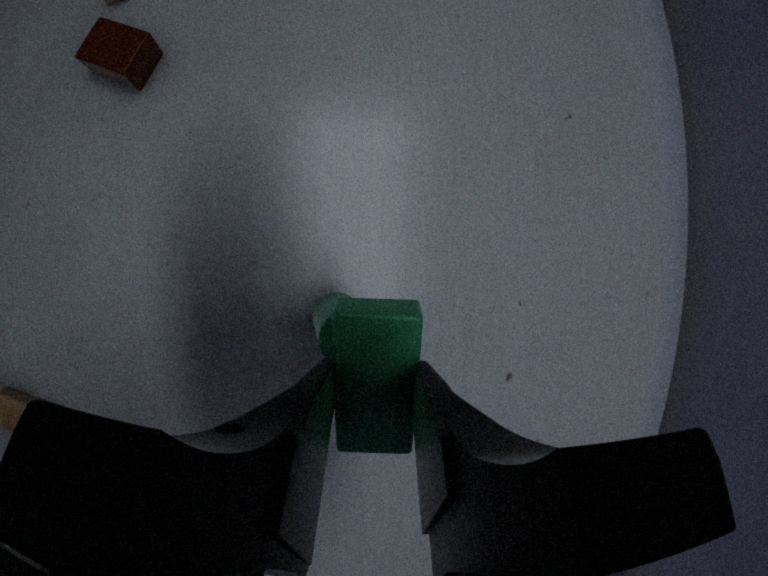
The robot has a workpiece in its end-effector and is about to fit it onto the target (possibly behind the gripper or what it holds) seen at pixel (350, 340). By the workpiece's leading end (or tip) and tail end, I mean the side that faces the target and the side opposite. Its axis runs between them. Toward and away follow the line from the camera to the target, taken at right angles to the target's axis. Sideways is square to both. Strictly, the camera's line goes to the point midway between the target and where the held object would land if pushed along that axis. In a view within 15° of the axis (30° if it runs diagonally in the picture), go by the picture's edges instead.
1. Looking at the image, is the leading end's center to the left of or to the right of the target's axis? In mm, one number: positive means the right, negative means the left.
2.9
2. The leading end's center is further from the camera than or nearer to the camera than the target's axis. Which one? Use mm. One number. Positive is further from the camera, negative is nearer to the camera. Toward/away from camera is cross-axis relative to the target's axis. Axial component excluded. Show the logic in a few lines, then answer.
Leading end at x=376, y=369, target at x=350, y=340
Gap along the axis ≈ 39.2 mm
Pushed straight on, it lands at x=359, y=343
Its miss has a component of 7.6 px further from the camera
Scale that way ≈ 1.97 px/mm
Offset = 7.6 / 1.97 = 3.9 mm
So: 3.9
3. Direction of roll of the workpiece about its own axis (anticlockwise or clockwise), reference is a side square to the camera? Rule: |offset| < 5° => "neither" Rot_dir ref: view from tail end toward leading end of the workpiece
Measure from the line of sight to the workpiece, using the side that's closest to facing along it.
neither
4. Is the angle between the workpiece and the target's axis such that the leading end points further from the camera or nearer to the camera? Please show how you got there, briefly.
Leading end at x=376, y=369
10 mm back along its center line: x=375, y=383
If it were straight, that would be at x=382, y=378
The difference has a component of 1.7 px further from the camera
At about 2.46 px/mm, that's 1.7 / 2.46 = 0.7 mm
Its tail end leans asin(0.7 / 10) = 4° that way, so its leading end points nearer to the camera
So: nearer
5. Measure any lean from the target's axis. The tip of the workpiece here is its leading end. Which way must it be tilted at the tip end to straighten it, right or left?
left
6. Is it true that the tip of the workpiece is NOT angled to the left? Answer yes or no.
yes
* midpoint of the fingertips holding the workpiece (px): x=376, y=355
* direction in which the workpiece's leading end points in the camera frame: [0.01, -0.33, 0.94]
